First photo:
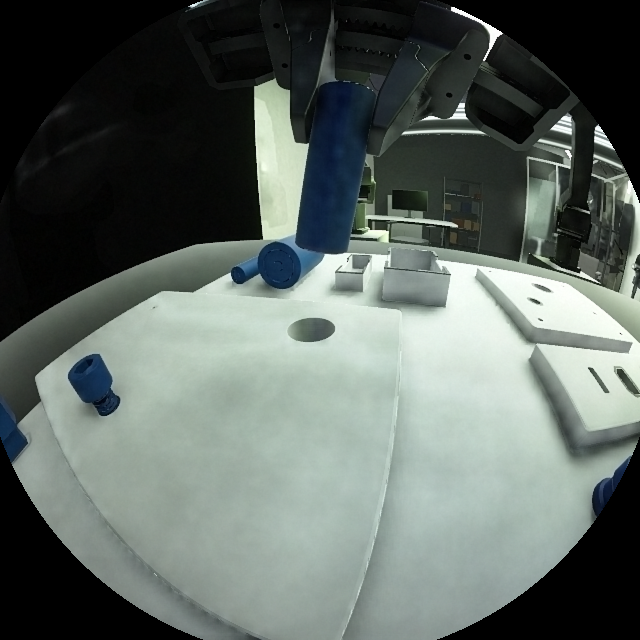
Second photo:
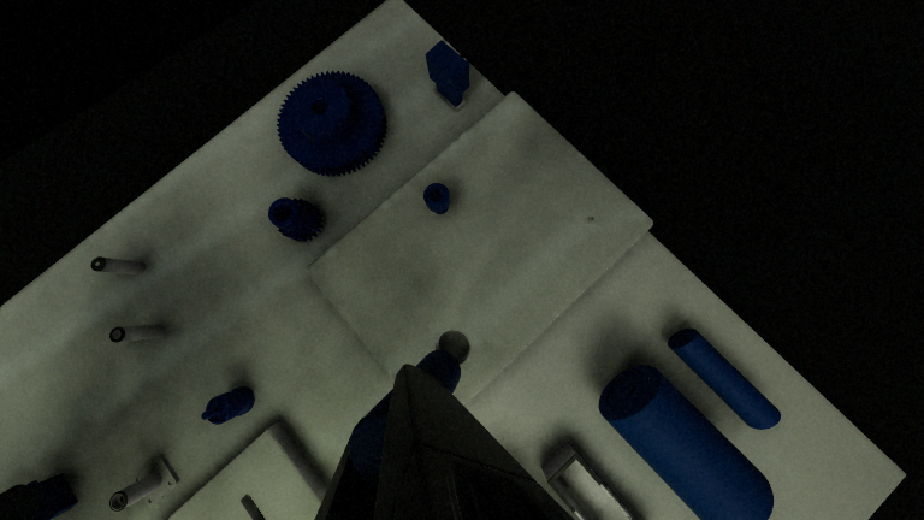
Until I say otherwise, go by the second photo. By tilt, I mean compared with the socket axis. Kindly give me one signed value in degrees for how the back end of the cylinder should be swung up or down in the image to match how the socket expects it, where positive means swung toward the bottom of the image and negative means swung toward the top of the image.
-7.6°
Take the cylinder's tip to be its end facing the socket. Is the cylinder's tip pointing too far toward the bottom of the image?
No
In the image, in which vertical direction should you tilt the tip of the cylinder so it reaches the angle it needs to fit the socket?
Down
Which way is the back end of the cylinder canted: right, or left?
It's canted left.
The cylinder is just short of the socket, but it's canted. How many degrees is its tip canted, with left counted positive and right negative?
-9.3°
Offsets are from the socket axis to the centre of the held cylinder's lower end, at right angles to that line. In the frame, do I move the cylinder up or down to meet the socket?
up
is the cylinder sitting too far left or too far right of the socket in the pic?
too far left
